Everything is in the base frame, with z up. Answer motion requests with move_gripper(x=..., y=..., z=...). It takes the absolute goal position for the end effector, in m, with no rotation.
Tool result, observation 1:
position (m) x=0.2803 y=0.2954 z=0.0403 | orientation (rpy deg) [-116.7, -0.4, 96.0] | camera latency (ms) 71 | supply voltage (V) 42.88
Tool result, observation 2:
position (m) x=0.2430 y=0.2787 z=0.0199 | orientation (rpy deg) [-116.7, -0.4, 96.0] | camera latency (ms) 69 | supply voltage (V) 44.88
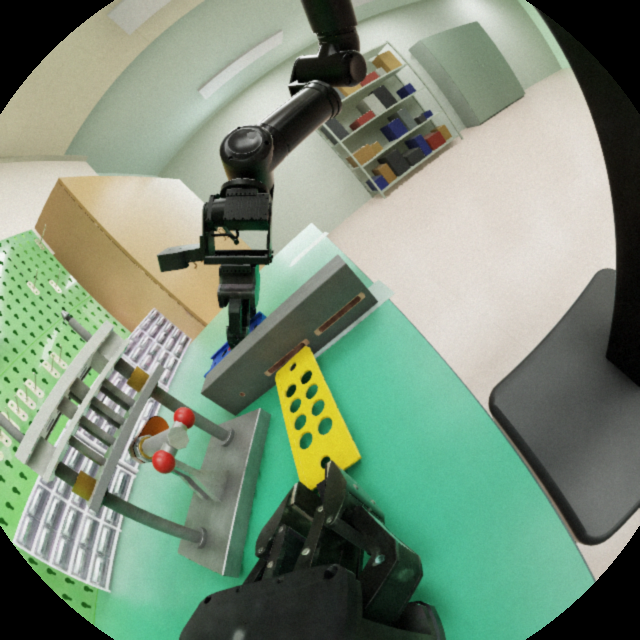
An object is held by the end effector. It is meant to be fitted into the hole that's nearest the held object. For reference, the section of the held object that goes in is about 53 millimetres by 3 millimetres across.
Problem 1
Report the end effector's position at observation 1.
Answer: x=0.2803 y=0.2954 z=0.0403

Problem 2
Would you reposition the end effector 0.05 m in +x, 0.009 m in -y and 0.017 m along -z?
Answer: move_gripper(x=0.2930, y=0.2697, z=0.0029)

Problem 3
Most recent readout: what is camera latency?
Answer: 69 ms
